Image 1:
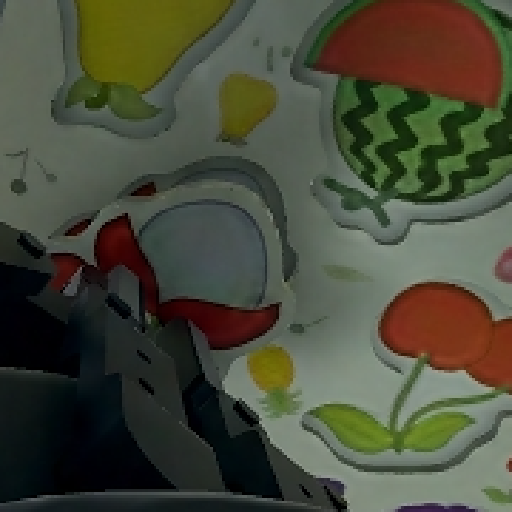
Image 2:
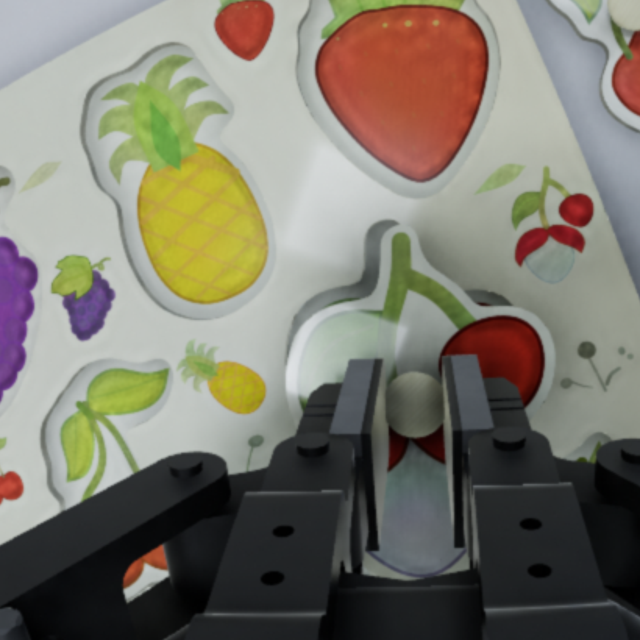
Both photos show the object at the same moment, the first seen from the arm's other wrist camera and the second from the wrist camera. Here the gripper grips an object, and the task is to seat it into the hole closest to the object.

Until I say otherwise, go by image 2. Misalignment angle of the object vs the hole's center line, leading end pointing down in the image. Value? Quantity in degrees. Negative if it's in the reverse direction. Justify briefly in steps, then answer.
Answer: Leading end at (409, 412)
10 mm back along its center line: (407, 419)
If it were straight, that would be at (408, 423)
The difference has a component of 4.2 px up in the image
At about 4.88 px/mm, that's 4.2 / 4.88 = 0.9 mm
Its tail end leans asin(0.9 / 10) = 5° that way, so its leading end points down in the image
Final answer: 5

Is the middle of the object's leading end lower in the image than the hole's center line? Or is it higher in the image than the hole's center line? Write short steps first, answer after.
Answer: Leading end at (409, 412), hole at (395, 387)
Gap along the axis ≈ 26.3 mm
Pushed straight in, it lands at (411, 390)
Its miss has a component of 3.2 px down in the image
Scale that way ≈ 4.04 px/mm
Offset = 3.2 / 4.04 = 0.8 mm
Final answer: Lower
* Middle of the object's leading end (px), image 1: (149, 308)
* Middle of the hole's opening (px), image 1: (167, 276)
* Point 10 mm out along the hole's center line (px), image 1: (164, 292)
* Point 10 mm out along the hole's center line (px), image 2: (393, 394)
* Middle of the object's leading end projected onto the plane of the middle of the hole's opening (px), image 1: (159, 265)

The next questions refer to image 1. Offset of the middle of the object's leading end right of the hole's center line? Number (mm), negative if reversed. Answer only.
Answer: -2.9

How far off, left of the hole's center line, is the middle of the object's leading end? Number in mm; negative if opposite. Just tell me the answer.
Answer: 2.9

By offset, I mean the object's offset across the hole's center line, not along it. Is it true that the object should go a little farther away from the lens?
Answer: Yes

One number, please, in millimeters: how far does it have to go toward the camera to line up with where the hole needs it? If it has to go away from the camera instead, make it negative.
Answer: -2.7 mm
